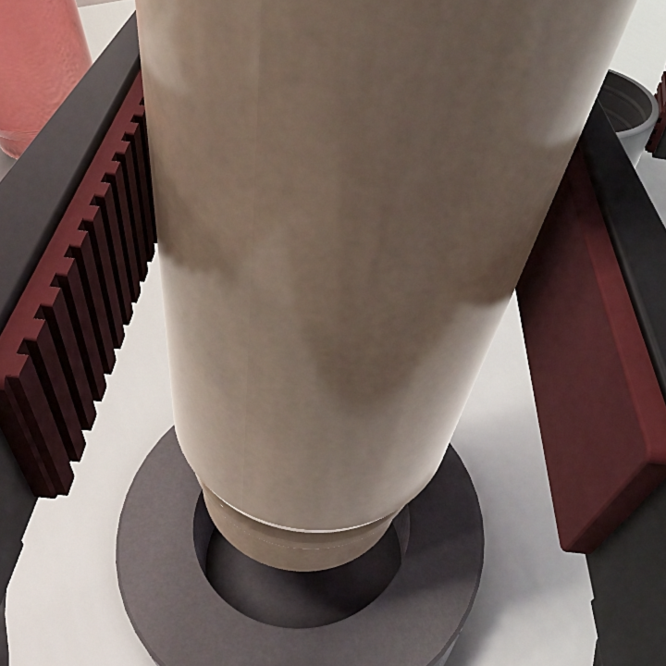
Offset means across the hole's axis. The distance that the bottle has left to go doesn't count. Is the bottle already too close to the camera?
No
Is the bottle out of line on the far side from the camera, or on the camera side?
On the far side from the camera, 4 mm.
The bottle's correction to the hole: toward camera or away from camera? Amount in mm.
Toward camera, 4 mm.
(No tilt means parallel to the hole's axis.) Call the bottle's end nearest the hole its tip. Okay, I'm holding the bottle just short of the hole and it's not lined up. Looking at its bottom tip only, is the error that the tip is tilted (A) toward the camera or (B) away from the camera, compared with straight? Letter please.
A
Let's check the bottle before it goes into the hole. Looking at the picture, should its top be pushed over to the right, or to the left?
Left
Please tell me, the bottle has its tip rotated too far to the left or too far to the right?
Too far to the left.
